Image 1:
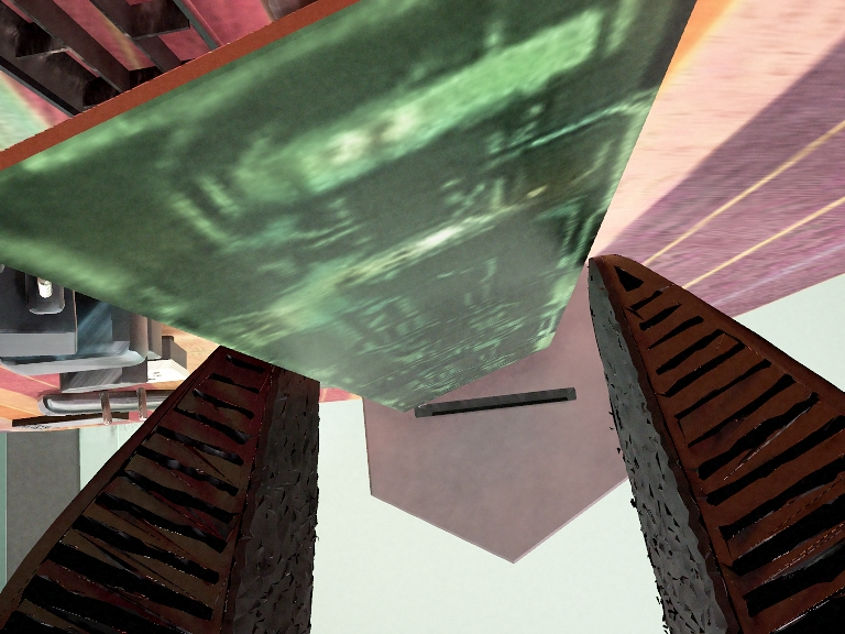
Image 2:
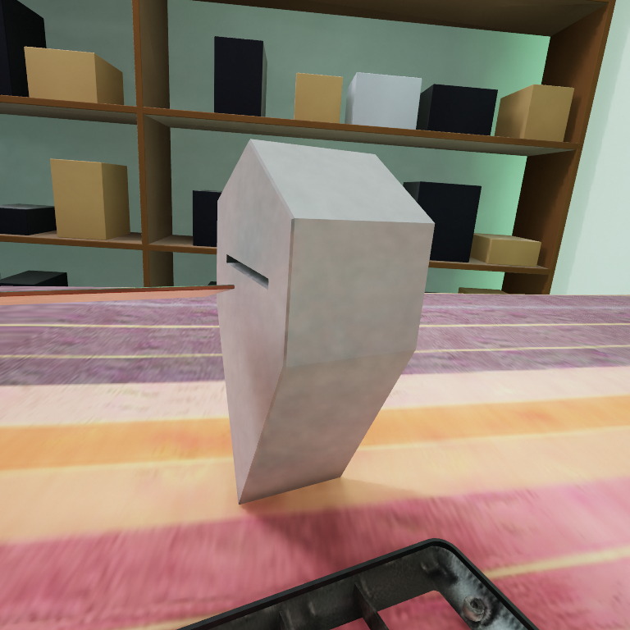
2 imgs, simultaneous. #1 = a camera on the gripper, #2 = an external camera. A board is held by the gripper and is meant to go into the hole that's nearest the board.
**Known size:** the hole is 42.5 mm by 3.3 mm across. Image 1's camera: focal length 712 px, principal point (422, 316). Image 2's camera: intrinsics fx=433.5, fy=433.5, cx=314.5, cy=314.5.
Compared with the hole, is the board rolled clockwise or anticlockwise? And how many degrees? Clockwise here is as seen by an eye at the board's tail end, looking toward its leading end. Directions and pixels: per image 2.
18° anticlockwise

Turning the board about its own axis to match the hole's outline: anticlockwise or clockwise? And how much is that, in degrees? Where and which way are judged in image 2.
18° clockwise

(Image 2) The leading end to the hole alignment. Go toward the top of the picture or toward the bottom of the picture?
up

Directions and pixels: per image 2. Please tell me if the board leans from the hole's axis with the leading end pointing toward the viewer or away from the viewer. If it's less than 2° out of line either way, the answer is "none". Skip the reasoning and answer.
none

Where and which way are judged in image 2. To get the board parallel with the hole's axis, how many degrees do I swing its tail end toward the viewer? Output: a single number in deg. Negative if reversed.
+2

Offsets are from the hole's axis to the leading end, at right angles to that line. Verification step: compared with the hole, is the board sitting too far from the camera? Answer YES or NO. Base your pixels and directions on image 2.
NO

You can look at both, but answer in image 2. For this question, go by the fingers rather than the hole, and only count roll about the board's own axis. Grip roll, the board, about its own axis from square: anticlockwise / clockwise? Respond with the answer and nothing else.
anticlockwise
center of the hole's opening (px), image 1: (494, 402)
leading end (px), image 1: (475, 377)
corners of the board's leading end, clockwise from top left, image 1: (401, 408), (547, 341), (550, 346), (403, 413)
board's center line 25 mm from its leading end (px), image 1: (470, 366)
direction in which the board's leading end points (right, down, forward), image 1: [0.12, 0.18, 0.98]
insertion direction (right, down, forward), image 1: [0.14, 0.18, 0.97]
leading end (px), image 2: (217, 291)
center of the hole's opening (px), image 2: (244, 269)
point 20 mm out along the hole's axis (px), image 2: (183, 271)
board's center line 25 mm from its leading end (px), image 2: (133, 294)
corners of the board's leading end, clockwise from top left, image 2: (204, 293), (234, 284), (235, 288), (204, 296)
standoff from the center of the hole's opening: 10.0 mm
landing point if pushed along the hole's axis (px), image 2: (247, 290)
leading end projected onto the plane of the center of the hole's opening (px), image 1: (478, 381)

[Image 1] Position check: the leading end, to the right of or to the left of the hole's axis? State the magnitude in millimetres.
4.1 mm left

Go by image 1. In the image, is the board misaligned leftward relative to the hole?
Yes

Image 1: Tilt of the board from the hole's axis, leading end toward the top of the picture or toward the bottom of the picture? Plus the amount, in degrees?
0°
